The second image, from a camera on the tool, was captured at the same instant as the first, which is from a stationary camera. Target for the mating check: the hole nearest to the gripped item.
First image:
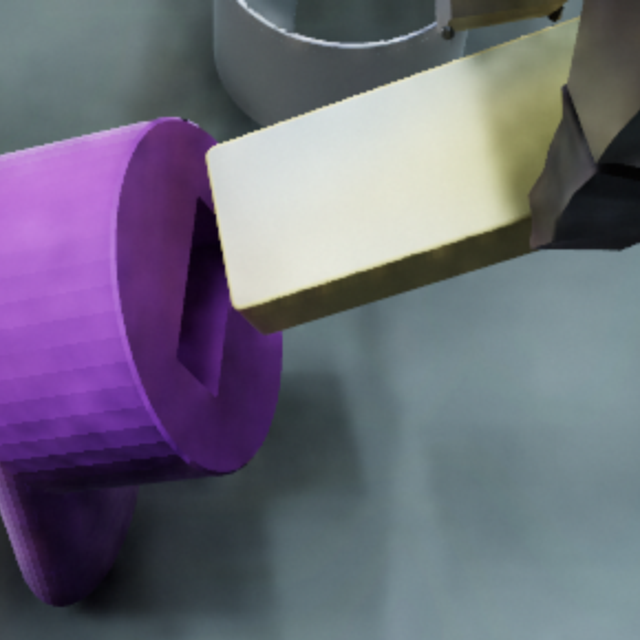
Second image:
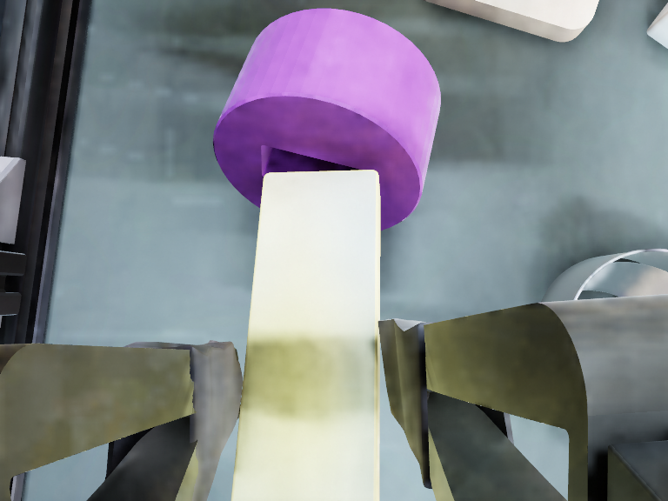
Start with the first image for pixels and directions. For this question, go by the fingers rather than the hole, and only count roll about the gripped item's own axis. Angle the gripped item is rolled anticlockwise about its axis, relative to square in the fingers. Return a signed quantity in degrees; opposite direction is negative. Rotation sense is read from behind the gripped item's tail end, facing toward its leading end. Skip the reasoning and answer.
5
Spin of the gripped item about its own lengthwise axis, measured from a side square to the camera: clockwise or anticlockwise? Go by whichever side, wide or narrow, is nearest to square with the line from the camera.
Clockwise
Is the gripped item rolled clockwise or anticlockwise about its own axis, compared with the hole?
Anticlockwise
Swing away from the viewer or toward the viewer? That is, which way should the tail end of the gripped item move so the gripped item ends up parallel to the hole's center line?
Toward
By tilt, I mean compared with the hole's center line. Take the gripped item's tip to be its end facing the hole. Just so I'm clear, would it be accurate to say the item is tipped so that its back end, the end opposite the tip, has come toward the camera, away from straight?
No
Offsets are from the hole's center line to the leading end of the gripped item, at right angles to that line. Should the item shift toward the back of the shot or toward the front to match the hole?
Toward the back
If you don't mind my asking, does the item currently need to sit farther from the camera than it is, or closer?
farther
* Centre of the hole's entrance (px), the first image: [207, 296]
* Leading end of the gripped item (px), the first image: [231, 243]
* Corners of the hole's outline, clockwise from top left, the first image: [197, 194], [235, 239], [217, 398], [176, 358]
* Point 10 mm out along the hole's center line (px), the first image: [269, 285]
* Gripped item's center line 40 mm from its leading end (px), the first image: [510, 151]
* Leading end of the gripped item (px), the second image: [323, 183]
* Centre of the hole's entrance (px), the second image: [315, 174]
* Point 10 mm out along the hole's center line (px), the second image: [304, 207]
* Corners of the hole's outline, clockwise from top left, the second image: [261, 144], [373, 172], [366, 202], [261, 176]
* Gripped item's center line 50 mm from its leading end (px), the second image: [312, 404]
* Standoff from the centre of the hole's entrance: 7 mm
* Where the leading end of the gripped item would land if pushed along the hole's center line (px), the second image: [330, 159]
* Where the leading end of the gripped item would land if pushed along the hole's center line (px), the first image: [187, 252]
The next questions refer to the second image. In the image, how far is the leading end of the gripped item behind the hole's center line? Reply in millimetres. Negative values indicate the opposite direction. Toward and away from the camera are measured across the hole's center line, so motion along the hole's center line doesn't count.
-7
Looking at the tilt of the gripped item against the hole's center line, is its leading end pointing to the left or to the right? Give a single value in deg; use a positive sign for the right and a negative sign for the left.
-12
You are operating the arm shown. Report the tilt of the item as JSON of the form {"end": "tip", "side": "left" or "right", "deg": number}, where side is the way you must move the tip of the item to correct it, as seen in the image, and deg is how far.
{"end": "tip", "side": "right", "deg": 12}
